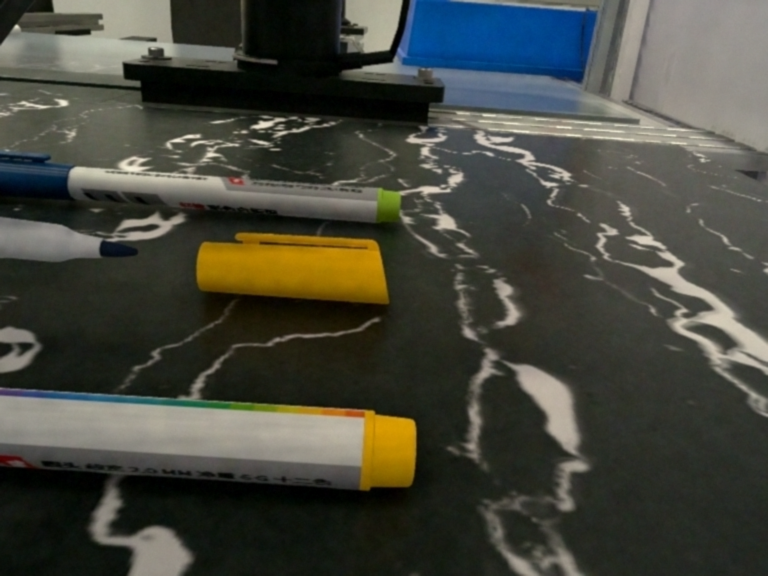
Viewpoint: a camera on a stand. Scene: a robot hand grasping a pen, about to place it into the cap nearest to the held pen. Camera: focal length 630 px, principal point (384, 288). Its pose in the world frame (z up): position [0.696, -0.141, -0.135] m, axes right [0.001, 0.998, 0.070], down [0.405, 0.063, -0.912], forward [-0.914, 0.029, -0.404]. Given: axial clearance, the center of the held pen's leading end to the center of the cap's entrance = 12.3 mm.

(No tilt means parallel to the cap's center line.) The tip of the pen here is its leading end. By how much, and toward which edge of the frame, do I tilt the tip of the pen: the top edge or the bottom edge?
3° toward the top edge
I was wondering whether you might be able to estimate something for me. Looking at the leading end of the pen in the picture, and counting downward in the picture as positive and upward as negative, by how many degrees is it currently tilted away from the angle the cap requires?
+3°
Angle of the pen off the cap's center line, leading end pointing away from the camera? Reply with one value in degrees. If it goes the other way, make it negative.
1
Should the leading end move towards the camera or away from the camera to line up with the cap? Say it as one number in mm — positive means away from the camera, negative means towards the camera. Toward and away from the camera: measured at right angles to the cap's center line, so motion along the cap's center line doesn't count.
5.9
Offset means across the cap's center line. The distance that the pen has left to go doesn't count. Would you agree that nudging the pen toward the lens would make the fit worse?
Yes
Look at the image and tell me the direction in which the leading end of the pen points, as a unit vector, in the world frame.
[0.00, 1.00, -0.05]
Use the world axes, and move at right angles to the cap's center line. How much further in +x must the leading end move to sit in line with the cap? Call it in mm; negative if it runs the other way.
-4.6
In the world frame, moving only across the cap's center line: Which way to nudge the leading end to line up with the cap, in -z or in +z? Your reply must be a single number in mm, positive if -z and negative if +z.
4.3
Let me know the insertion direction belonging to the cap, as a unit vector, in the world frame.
[0.00, 1.00, 0.01]
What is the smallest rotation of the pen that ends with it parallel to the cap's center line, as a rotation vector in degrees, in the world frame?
[3, 0, 0]
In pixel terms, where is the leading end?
(138, 252)
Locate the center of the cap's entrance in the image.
(203, 266)
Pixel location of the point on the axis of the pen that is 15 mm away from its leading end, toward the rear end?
(66, 244)
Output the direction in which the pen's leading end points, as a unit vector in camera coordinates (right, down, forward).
[0.99, 0.11, 0.05]
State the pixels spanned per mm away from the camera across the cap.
1.2
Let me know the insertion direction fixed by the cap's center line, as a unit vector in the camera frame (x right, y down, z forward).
[1.00, 0.06, 0.03]
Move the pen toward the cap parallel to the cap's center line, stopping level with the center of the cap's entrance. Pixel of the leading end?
(196, 255)
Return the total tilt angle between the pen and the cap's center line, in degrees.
3
